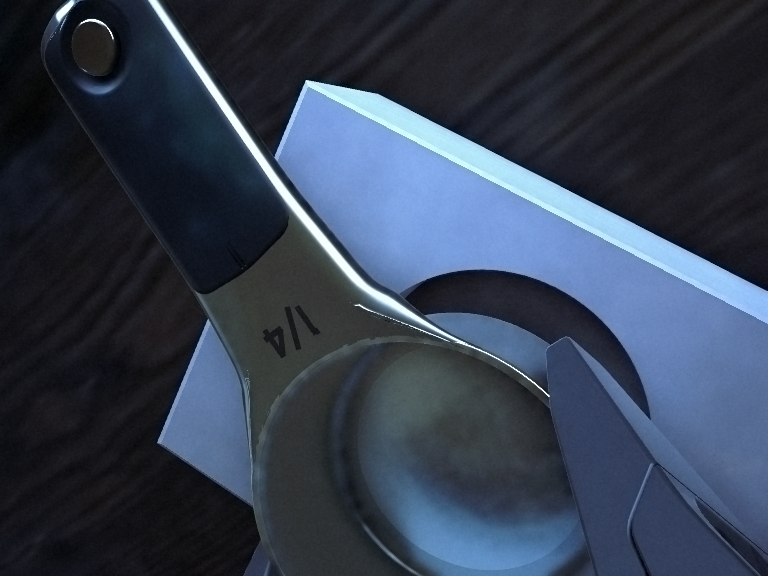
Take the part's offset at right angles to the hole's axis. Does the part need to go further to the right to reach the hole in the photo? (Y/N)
Y
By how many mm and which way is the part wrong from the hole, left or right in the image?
2.2 mm left
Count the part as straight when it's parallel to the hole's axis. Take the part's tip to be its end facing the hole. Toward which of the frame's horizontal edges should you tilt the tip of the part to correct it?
Toward the bottom edge
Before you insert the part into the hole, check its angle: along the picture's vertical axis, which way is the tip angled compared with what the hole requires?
Up
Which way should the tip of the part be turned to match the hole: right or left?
Left
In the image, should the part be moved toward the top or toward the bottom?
Top
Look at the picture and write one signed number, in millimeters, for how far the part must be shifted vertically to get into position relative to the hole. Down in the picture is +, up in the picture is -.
-4.9 mm
